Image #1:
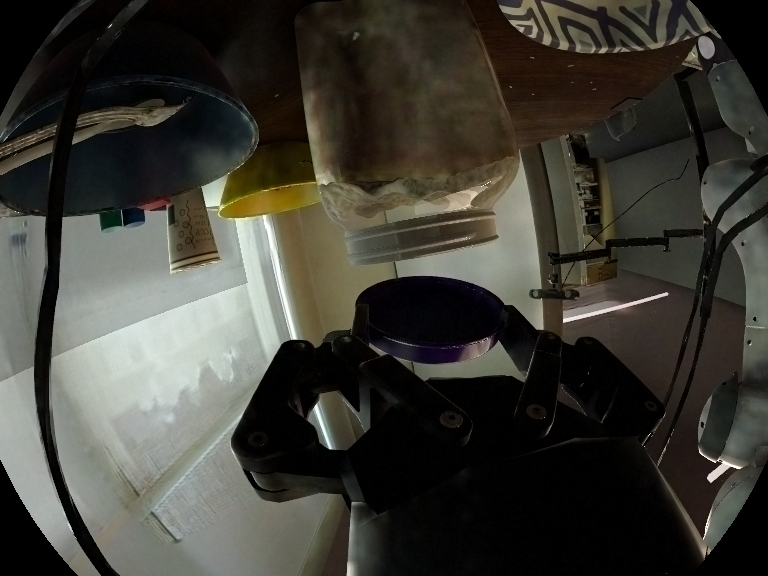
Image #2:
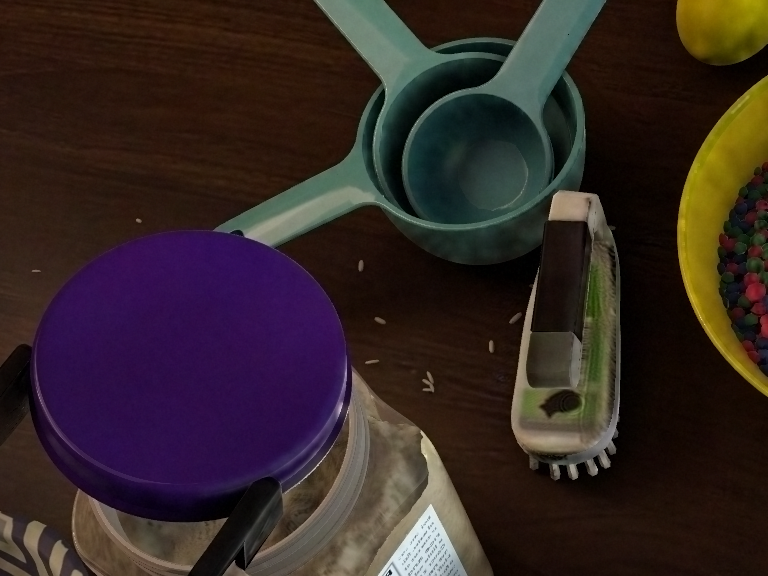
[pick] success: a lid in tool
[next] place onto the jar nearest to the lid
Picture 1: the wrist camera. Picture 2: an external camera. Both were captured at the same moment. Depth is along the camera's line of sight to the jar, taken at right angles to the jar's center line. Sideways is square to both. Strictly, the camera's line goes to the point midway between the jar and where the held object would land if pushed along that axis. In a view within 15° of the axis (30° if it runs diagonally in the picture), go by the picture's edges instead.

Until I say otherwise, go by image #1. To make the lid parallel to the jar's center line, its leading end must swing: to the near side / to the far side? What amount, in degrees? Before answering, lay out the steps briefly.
Leading end at [432, 301]
10 mm back along its center line: [431, 316]
If it were straight, that would be at [434, 317]
The difference has a component of 0.9 px to the far side
At about 0.47 px/mm, that's 0.9 / 0.47 = 1.9 mm
Its rear end leans asin(1.9 / 10) = 11° that way, so its leading end points to the near side
=> 11° to the far side
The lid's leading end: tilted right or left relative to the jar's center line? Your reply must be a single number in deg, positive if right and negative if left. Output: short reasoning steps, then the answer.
Leading end at [432, 301]
10 mm back along its center line: [431, 316]
If it were straight, that would be at [434, 317]
The difference has a component of 3.1 px left
At about 1.58 px/mm, that's 3.1 / 1.58 = 2.0 mm
Its rear end leans asin(2.0 / 10) = 12° that way, so its leading end points right
=> 12
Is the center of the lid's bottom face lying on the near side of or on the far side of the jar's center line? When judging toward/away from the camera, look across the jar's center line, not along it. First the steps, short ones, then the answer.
Image #1: leading end at [432, 301], jar at [423, 251]
Image #2: leading end at [191, 379], jar at [218, 437]
Let g be the gap along the axis, d the offset away from image #1's camera, and s the offset to the right in image #1
s ≈ 0.3 mm
In image #1 it looks 31.7 mm out along the axis: 1.0 g - 0.08 d = 31.7
In image #2 it looks 3.5 mm across the axis (right is positive): 0.85 d - 0.53 s = 3.5
Solving: g = 32.0 mm, d = 4.3 mm
=> far side
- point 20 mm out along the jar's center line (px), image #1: [428, 284]
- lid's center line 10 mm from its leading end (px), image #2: [189, 361]
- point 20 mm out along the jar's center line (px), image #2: [198, 410]
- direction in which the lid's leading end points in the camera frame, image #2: [-0.04, 0.58, 0.82]
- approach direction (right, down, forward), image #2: [0.22, 0.49, 0.84]
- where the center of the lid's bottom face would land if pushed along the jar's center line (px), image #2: [223, 425]
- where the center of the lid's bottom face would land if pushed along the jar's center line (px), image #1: [423, 250]
